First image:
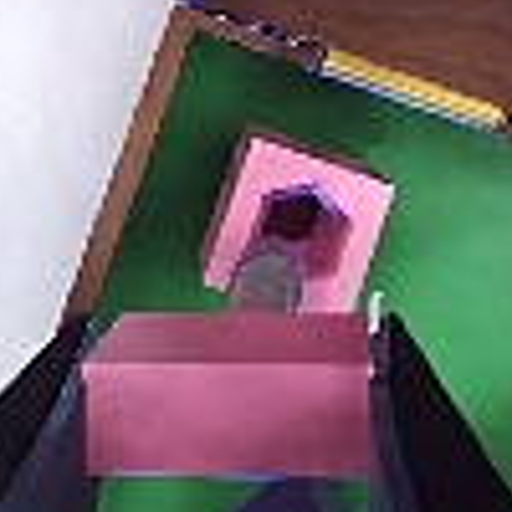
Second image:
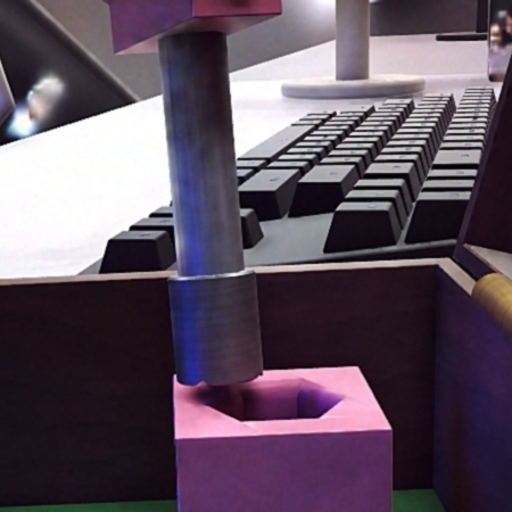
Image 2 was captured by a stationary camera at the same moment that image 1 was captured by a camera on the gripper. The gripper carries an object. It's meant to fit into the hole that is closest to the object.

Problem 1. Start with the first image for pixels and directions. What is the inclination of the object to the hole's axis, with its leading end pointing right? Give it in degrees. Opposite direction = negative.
9

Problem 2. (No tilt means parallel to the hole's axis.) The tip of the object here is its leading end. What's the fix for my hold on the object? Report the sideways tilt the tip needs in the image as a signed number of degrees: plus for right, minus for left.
-9°

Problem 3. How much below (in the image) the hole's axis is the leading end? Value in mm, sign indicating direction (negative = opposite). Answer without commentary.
5.3

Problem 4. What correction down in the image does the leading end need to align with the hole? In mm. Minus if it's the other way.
-5.3

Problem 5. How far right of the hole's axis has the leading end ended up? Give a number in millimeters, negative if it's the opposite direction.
-5.1

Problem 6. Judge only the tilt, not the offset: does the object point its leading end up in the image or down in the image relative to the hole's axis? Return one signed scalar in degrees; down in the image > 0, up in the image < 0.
1
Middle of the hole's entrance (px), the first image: (299, 234)
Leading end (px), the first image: (270, 269)
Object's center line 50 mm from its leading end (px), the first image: (239, 378)
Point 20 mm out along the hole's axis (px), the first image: (315, 264)
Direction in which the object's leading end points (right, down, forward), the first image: [0.05, 0.03, 1.00]
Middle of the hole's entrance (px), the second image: (273, 399)
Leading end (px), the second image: (220, 379)
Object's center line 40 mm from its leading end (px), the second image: (194, 68)
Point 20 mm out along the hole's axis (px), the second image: (270, 246)
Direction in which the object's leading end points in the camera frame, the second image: [0.09, 0.99, 0.14]
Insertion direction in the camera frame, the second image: [0.05, 0.96, 0.28]
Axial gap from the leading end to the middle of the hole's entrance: 2.1 mm
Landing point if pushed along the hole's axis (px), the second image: (220, 394)
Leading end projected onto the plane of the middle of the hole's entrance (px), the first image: (269, 266)
